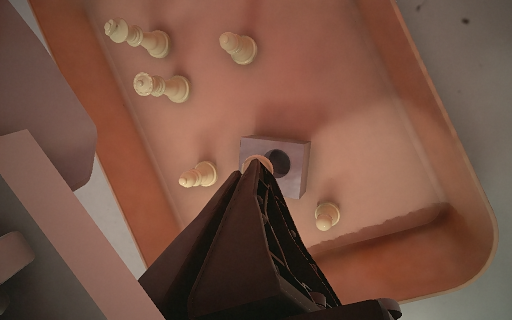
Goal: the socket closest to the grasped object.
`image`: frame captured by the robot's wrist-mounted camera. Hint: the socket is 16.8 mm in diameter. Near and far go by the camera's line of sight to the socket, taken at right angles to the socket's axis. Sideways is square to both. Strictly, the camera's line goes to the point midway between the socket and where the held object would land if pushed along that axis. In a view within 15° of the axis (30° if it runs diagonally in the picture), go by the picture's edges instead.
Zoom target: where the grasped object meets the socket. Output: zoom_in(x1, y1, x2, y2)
zoom_in(220, 120, 320, 220)
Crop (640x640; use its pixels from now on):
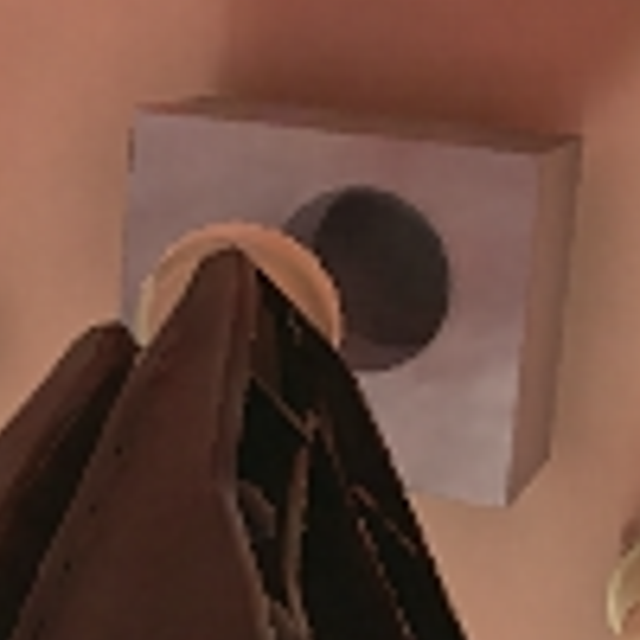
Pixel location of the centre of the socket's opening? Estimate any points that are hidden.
(358, 280)
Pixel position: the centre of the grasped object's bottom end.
(243, 316)
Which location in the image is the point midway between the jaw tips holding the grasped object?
(206, 356)
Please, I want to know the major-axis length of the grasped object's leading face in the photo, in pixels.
201
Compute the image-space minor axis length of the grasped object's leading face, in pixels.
181
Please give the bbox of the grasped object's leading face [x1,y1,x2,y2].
[147, 221, 342, 408]
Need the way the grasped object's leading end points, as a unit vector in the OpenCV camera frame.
[0.23, -0.33, 0.91]
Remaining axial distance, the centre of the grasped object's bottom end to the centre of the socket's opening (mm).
31.1 mm
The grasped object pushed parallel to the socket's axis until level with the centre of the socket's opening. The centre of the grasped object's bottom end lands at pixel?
(352, 264)
